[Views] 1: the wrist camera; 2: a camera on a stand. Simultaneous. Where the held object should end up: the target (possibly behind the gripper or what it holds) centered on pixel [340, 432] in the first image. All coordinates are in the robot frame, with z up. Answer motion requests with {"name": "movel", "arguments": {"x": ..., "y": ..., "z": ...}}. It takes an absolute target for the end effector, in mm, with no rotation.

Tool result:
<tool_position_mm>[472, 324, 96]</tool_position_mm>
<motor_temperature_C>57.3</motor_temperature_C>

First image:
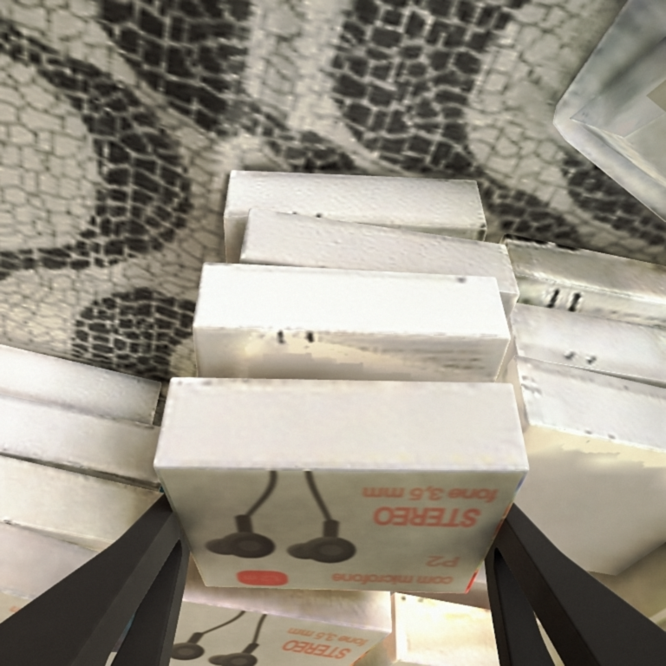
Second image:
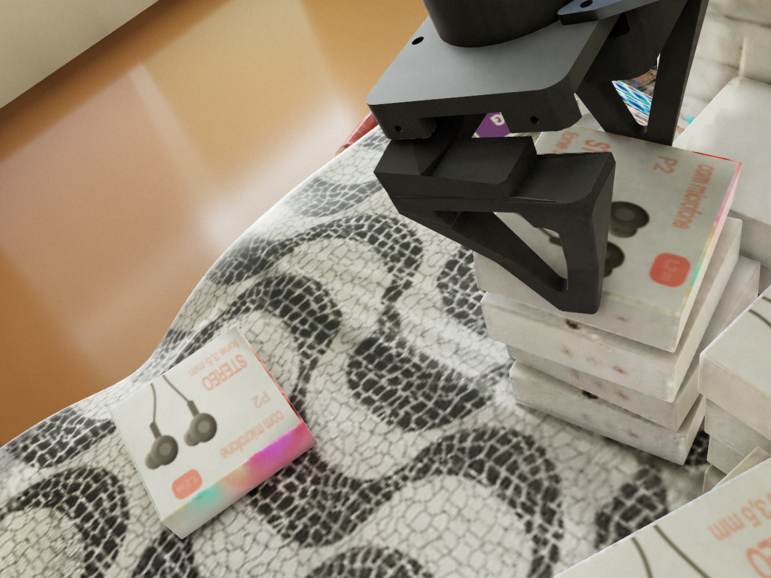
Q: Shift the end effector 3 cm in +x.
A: {"name": "movel", "arguments": {"x": 502, "y": 324, "z": 96}}

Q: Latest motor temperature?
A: 57.3 C
